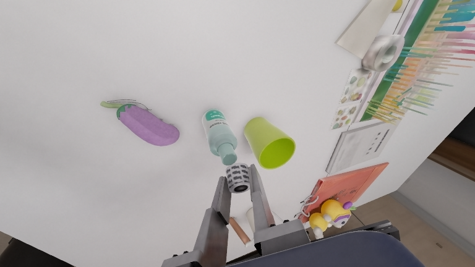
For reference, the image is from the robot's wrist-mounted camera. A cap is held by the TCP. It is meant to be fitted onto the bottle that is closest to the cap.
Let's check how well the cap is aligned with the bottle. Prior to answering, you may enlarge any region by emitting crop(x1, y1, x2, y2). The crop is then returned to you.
crop(180, 130, 280, 230)
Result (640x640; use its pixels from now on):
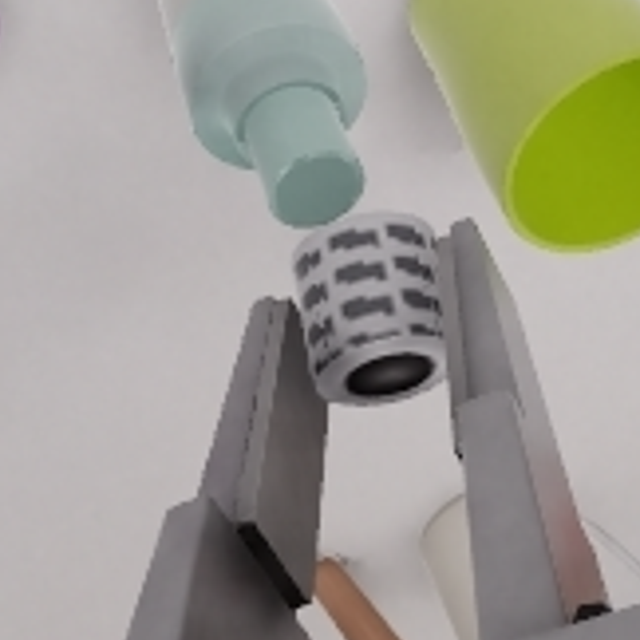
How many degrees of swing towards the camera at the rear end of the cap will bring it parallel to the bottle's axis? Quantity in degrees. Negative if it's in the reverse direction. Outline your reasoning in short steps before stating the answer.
Leading end at (363, 254)
20 mm back along its center line: (386, 357)
If it were straight, that would be at (400, 341)
The difference has a component of 11.4 px away from the camera
At about 3.58 px/mm, that's 11.4 / 3.58 = 3.2 mm
Its rear end leans asin(3.2 / 20) = 9° that way, so its leading end points towards the camera
=> +9
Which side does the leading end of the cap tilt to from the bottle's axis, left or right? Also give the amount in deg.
right, 9°
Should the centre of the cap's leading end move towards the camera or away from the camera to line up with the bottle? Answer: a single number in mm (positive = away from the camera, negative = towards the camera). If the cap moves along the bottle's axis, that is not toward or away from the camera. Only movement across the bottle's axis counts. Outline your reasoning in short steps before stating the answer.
Leading end at (363, 254), bottle at (317, 190)
Gap along the axis ≈ 17.7 mm
Pushed straight on, it lands at (336, 190)
Its miss has a component of 7.2 px away from the camera
Scale that way ≈ 3.59 px/mm
Offset = 7.2 / 3.59 = 2.0 mm
=> -2.0
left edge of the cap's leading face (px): (291, 274)
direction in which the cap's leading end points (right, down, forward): [-0.19, -0.70, 0.69]
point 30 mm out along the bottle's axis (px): (363, 307)
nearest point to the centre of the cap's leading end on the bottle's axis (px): (343, 255)
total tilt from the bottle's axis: 13°
